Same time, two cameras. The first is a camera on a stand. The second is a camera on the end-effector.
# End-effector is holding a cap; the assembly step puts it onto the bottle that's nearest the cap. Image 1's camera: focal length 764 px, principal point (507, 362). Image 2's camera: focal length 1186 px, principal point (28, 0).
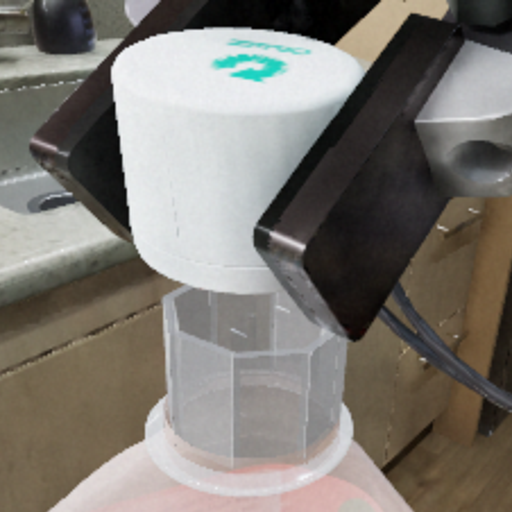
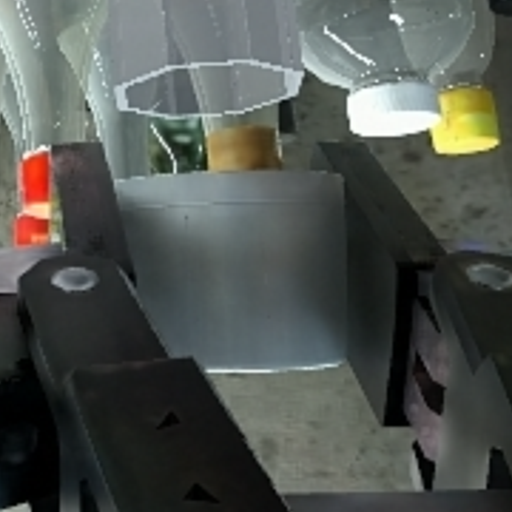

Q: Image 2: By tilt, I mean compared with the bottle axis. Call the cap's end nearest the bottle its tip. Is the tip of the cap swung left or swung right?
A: It's swung right.

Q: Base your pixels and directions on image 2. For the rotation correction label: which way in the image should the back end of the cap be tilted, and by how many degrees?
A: Right, 2°

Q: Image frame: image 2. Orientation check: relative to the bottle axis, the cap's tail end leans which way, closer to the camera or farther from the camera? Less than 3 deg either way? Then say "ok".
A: farther

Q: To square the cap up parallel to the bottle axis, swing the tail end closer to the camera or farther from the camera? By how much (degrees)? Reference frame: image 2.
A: closer, 7 deg

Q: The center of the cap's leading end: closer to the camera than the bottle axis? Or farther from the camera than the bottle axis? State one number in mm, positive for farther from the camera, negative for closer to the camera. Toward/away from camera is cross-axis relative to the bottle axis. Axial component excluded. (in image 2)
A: 0

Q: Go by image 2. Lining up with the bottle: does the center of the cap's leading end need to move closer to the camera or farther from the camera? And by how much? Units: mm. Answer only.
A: 0 mm
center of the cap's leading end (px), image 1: (260, 231)
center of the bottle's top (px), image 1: (256, 310)
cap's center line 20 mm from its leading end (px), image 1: (247, 90)
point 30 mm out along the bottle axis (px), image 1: (261, 109)
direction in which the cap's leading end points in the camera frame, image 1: [-0.12, 0.78, 0.62]
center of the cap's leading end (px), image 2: (218, 182)
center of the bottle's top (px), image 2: (207, 91)
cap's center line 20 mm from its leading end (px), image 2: (229, 337)
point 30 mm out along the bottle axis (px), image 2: (231, 314)
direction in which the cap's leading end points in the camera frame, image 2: [-0.03, -0.97, 0.25]
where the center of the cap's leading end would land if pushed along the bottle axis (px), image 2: (208, 91)
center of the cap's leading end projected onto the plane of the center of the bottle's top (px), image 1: (258, 310)

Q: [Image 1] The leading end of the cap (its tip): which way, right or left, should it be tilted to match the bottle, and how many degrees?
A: Left, 6°

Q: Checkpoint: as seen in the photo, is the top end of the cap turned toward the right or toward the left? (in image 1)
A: left

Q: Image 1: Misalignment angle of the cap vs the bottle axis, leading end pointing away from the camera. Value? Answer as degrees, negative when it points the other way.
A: 5

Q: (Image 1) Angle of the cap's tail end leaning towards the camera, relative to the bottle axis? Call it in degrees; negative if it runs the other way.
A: 5
